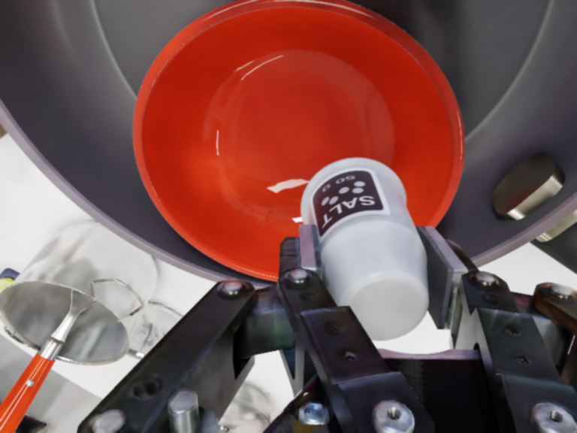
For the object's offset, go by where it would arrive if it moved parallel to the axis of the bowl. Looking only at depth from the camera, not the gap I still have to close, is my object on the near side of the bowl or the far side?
It's on the near side.

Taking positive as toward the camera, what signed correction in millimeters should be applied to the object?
-2 mm

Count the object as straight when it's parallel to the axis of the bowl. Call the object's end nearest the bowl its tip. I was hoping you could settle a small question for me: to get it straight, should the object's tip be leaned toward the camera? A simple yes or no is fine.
Yes

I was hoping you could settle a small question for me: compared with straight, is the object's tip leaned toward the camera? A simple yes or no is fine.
No

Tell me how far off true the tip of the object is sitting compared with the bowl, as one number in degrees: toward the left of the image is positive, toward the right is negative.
6°

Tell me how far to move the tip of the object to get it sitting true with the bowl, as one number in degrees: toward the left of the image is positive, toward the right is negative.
-6°

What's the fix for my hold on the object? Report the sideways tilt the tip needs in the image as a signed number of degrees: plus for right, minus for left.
6°

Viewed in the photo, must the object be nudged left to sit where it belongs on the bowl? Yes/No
Yes

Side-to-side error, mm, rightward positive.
29 mm

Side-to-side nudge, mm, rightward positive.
-29 mm
